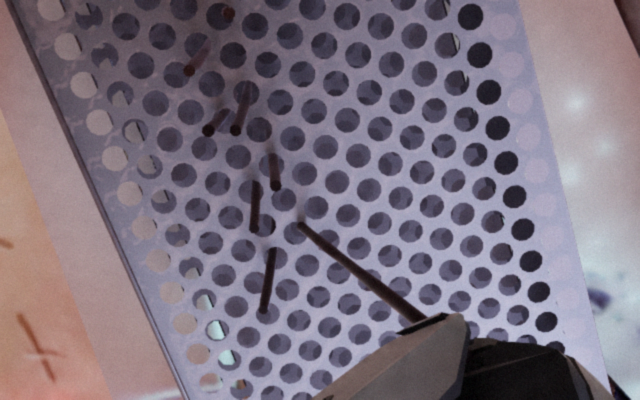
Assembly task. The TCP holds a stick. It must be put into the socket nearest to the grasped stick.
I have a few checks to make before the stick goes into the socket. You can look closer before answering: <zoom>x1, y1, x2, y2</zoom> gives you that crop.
<zoom>240, 190, 340, 290</zoom>
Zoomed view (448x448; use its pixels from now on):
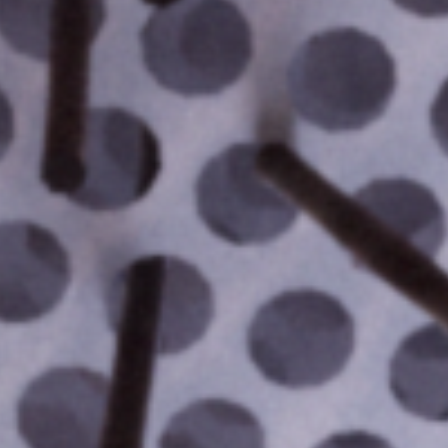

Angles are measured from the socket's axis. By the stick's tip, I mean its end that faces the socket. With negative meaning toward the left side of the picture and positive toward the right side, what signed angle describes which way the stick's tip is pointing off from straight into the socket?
-12°

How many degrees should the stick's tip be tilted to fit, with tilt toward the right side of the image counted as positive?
12°

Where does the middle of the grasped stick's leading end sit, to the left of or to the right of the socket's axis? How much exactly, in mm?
2.1 mm right

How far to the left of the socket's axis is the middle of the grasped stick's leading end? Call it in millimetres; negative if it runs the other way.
-2.1

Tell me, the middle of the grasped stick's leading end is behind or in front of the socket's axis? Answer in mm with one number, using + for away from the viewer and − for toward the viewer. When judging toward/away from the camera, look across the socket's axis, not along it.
-2.3

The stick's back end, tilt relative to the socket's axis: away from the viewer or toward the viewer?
Toward

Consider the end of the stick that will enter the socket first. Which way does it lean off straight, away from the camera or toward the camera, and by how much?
Away from the camera, 6°

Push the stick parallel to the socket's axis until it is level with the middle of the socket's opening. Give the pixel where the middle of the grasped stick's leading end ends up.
[274, 159]

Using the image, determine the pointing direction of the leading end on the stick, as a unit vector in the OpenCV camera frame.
[-0.26, -0.15, 0.95]

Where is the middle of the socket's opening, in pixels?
[249, 194]

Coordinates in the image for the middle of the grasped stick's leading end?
[275, 163]
